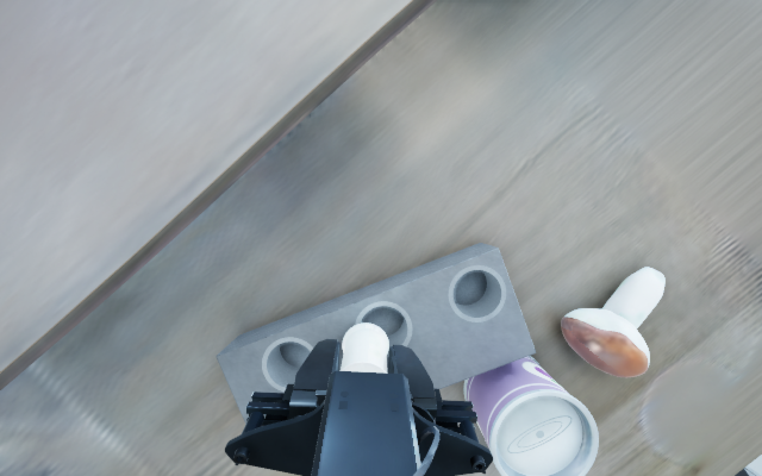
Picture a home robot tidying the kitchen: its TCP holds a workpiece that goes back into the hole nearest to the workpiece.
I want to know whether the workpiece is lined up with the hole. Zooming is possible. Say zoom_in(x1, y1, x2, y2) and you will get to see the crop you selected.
zoom_in(290, 260, 440, 410)
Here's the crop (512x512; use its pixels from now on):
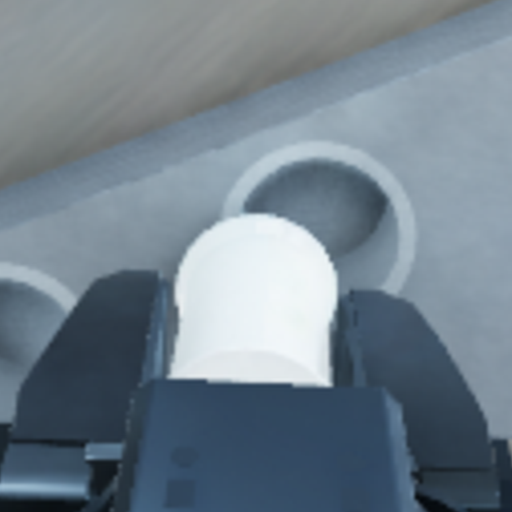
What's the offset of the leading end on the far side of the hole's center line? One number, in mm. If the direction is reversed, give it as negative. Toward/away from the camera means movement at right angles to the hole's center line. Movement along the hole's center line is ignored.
10
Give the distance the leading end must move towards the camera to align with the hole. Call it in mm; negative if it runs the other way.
10
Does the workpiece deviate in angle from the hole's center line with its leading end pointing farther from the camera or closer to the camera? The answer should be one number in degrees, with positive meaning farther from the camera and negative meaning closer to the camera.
-4
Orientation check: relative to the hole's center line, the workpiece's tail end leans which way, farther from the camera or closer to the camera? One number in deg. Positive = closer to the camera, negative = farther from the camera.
-4
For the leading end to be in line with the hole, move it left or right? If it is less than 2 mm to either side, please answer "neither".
right
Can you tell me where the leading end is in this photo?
(256, 289)
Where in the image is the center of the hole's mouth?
(317, 238)
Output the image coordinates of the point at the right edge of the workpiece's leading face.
(336, 290)
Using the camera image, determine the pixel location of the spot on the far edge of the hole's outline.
(315, 317)
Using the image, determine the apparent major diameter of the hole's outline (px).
165
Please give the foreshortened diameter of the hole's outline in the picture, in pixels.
158
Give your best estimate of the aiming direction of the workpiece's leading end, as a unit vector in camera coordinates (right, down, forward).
[-0.01, -0.15, 0.99]
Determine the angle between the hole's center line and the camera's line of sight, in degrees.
20
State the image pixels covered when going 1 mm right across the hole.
5.3
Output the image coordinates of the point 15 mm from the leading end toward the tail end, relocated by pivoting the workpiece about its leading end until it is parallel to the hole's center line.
(253, 322)
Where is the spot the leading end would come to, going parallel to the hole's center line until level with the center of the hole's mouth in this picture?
(256, 286)
